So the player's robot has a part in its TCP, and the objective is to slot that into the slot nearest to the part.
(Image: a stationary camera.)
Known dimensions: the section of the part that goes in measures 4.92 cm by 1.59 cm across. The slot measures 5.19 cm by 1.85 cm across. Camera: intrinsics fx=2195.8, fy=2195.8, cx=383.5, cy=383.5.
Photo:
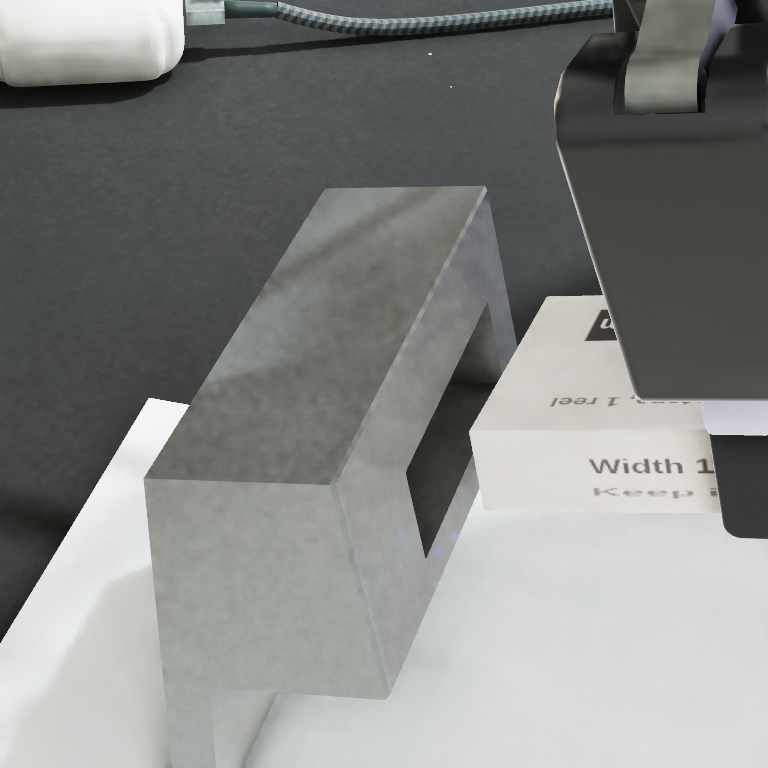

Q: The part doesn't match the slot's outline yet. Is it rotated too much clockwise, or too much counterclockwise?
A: It's rotated too much clockwise.

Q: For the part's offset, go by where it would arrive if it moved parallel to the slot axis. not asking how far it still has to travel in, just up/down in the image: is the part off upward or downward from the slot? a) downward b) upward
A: b

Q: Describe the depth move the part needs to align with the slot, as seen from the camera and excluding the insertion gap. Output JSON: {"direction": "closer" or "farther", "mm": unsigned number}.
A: {"direction": "closer", "mm": 4}

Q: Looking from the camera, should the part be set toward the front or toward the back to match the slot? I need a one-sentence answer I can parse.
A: It should be set toward the front.

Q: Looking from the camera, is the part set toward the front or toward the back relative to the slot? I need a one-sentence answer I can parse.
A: It is set toward the back.
